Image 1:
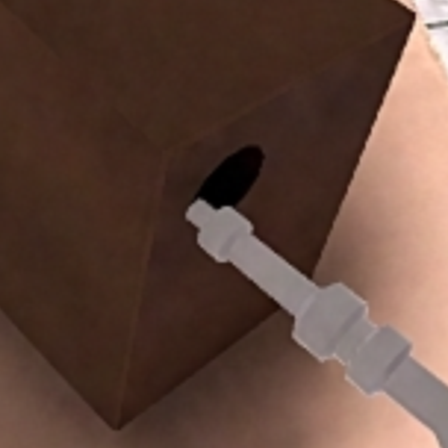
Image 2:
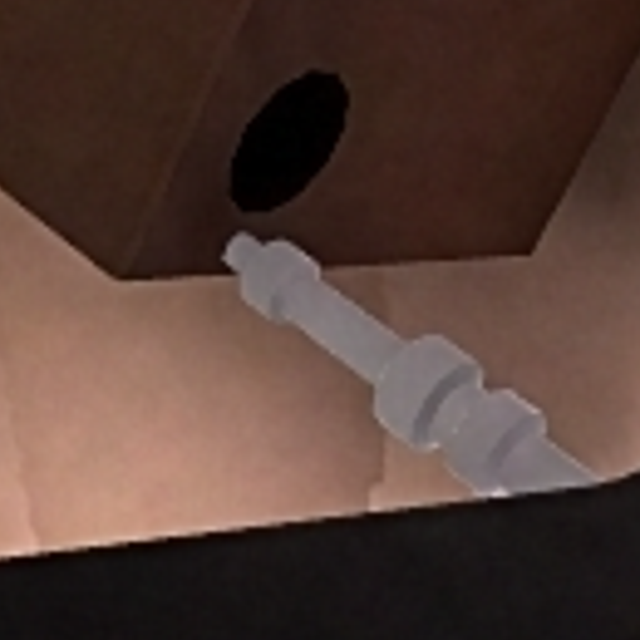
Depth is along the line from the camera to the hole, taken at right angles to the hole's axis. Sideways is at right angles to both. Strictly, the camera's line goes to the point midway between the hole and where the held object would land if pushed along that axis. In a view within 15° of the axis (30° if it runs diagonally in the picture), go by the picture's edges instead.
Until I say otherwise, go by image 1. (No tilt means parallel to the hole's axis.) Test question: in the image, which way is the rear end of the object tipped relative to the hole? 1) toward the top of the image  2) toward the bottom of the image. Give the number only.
1

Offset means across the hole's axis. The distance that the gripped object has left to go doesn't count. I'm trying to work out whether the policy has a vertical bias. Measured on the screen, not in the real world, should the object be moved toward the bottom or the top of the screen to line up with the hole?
Top

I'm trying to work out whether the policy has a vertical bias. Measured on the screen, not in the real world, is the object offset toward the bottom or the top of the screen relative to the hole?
Bottom

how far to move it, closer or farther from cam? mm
farther, 6 mm
